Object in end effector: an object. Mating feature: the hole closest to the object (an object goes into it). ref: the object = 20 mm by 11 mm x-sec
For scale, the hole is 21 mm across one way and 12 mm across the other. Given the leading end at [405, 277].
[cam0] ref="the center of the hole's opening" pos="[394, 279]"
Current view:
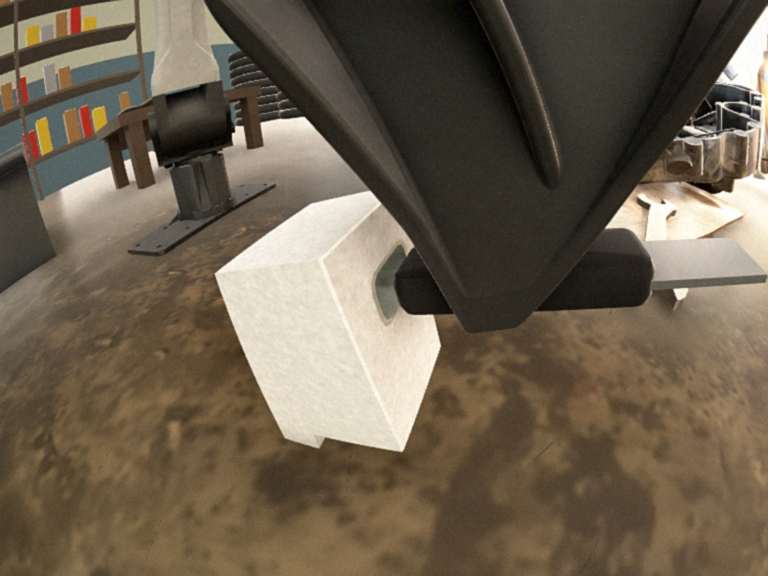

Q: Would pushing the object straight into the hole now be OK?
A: Yes. It's lined up and straight, so guide it straight in.
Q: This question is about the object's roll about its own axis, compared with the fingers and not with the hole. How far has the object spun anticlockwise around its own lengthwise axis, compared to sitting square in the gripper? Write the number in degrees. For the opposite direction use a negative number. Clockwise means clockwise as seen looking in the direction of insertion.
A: -6
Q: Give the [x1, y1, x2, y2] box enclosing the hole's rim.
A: [375, 244, 410, 319]
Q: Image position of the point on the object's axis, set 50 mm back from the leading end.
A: [619, 264]
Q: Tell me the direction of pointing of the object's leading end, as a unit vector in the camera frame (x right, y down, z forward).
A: [-0.90, 0.05, 0.44]
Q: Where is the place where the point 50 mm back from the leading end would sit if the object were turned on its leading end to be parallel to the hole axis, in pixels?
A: [619, 264]
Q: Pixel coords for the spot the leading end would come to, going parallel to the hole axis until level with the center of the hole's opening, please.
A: [393, 278]
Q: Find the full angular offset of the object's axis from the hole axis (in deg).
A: 0°
